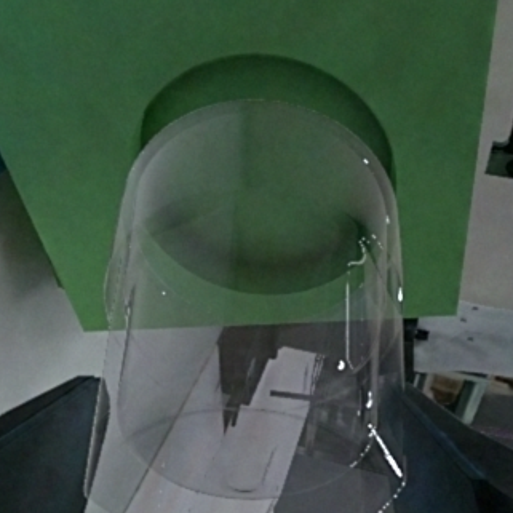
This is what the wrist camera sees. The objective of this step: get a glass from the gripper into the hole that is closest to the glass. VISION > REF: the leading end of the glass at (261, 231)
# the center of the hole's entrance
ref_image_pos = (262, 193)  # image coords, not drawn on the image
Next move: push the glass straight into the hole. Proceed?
Not yet. Swing the glass's back end 2° left, pivoting on its leading end. Shift the glass 1.2 mm left and 5.4 mm toward the camera. Then guide it straight in.

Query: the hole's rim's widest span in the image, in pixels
271 px

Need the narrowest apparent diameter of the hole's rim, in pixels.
238 px

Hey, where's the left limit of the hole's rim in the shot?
(127, 171)

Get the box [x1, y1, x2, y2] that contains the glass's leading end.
[123, 97, 395, 328]

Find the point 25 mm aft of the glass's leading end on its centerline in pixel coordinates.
(257, 282)

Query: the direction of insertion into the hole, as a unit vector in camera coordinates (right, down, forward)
[0.03, -0.70, 0.72]

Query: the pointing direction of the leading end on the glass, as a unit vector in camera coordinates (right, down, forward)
[-0.01, -0.71, 0.71]

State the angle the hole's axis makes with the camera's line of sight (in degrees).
31°

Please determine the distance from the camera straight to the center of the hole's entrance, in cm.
19.6 cm

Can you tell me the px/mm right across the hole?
3.1

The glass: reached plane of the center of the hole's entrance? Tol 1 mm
No

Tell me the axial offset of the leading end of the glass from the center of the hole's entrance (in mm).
13.3 mm

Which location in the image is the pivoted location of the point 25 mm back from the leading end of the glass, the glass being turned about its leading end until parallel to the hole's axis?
(254, 281)

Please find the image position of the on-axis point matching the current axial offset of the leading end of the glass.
(259, 215)

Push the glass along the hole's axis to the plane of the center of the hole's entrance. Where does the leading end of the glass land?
(264, 208)
